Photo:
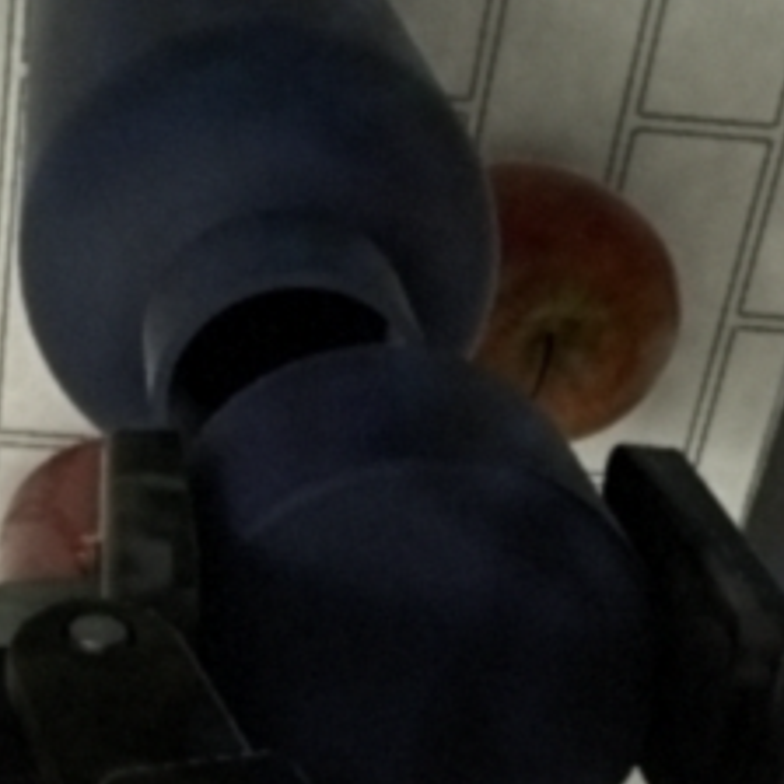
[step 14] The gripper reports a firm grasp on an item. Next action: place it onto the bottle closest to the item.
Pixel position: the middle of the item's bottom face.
[371, 543]
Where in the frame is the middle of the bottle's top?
[293, 403]
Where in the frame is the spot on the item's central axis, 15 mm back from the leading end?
[394, 617]
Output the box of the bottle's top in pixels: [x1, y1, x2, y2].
[151, 273, 436, 525]
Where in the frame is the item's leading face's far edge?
[419, 723]
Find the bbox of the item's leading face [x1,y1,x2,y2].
[155, 340, 588, 729]
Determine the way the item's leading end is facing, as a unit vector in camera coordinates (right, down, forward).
[0.00, -0.36, 0.93]
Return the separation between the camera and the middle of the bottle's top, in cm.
23.2 cm
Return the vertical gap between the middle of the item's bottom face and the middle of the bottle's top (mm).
54
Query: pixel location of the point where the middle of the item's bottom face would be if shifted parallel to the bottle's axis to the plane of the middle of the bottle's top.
[304, 314]
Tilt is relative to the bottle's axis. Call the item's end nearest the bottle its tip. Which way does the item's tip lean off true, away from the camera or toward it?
Away
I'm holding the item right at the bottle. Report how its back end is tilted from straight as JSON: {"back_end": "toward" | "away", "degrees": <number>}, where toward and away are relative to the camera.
{"back_end": "toward", "degrees": 6}
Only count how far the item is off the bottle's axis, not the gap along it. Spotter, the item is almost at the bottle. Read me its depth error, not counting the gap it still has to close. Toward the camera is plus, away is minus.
+12 mm
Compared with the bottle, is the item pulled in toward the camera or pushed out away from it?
Pulled in
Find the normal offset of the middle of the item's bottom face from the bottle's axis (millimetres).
12
